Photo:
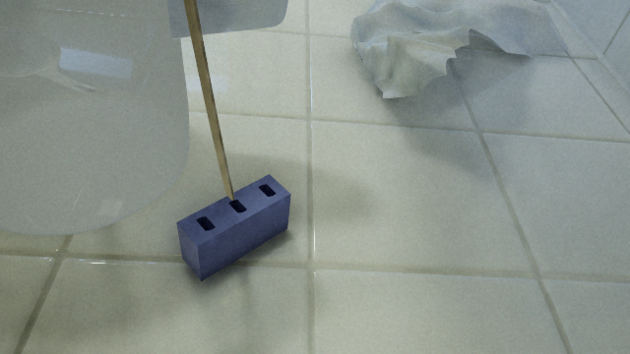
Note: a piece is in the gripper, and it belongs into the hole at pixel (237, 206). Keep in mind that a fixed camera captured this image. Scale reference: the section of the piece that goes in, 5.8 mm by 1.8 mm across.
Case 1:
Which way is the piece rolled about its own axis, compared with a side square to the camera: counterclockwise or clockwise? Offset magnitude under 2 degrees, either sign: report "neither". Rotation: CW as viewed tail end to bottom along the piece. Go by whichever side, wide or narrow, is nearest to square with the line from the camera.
Counterclockwise

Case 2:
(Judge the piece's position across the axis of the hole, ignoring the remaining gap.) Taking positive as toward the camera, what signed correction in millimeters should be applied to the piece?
-5.6 mm

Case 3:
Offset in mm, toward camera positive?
5.6 mm

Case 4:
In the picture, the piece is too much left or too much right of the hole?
Too much left

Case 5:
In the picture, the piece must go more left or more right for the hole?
More right

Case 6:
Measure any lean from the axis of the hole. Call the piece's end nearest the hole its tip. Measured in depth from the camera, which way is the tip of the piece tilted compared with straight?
Away from the camera

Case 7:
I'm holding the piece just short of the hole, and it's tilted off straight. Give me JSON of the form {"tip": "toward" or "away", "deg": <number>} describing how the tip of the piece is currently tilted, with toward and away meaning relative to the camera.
{"tip": "away", "deg": 4}

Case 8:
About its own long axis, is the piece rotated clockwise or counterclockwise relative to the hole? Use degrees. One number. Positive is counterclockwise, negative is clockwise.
2
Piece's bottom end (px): [230, 196]
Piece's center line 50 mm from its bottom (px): [213, 102]
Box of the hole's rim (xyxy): [228, 199, 246, 212]
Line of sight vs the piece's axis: 39 degrees
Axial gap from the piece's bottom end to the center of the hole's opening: 12.2 mm
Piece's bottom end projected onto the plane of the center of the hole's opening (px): [231, 216]
